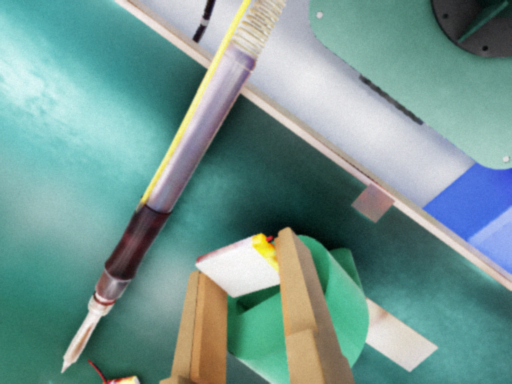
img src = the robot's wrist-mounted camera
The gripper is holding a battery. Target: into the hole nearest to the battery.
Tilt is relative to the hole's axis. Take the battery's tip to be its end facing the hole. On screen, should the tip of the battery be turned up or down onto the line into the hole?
up
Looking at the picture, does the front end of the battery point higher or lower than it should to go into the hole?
lower
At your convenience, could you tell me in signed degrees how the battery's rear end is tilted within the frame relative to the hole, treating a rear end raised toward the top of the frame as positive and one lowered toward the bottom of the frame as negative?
+3.4°
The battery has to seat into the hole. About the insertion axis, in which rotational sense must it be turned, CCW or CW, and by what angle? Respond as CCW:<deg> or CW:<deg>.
CCW:13.6
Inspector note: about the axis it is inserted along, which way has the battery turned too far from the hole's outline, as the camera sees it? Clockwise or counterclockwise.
clockwise
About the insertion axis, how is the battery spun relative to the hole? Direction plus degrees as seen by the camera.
CW 13.6°
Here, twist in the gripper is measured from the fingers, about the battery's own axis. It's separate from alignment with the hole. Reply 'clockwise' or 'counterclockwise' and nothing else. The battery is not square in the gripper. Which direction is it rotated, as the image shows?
clockwise
